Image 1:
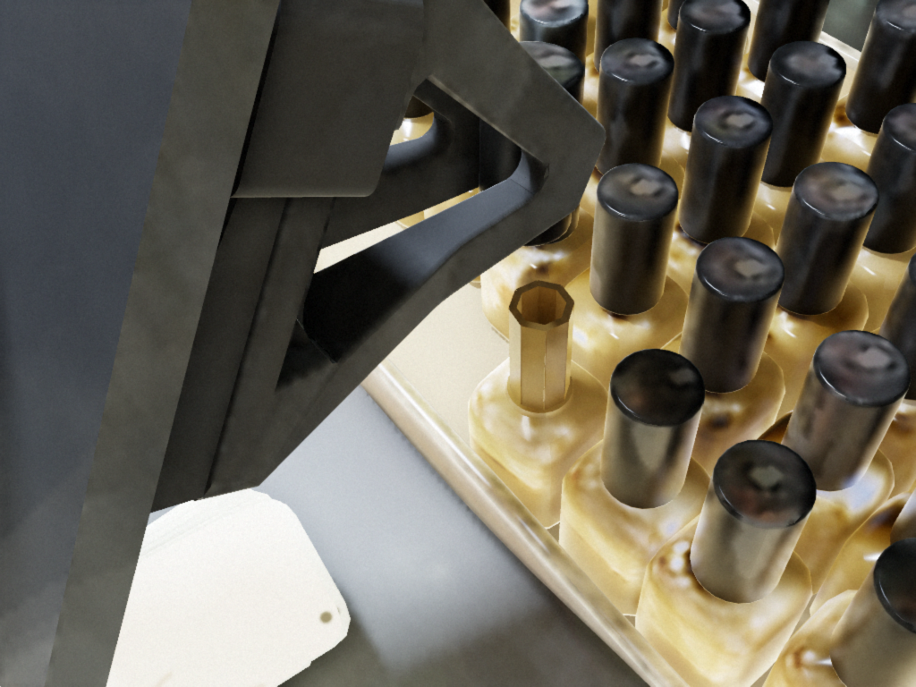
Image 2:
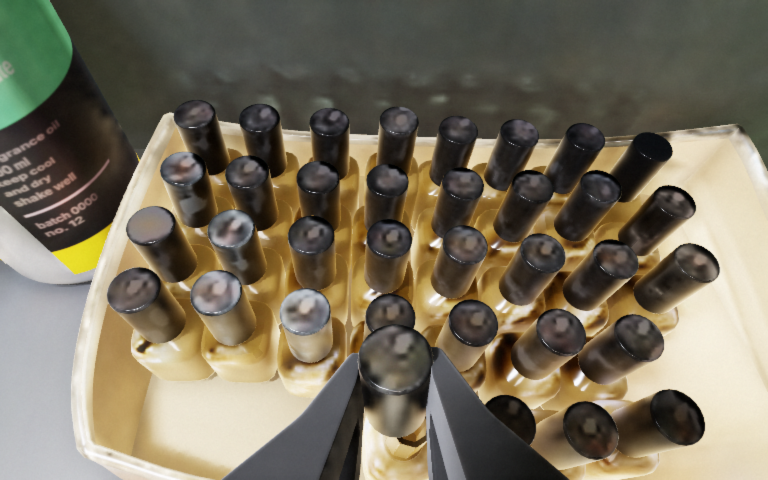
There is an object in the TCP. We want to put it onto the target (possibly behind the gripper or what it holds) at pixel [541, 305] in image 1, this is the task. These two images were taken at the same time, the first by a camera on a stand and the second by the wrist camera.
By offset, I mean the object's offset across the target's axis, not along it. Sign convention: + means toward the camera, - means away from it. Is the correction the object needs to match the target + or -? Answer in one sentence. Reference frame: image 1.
The correction is +.

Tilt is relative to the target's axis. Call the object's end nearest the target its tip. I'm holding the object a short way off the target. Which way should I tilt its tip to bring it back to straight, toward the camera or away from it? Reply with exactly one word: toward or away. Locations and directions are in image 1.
away

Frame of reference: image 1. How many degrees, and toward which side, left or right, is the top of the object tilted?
2 degrees, right

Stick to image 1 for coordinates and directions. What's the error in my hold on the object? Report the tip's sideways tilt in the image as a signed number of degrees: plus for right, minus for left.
-2°

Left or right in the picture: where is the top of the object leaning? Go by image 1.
Right

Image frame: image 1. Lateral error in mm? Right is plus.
-3.1 mm

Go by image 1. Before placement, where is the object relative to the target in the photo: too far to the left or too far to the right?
It's too far to the left.
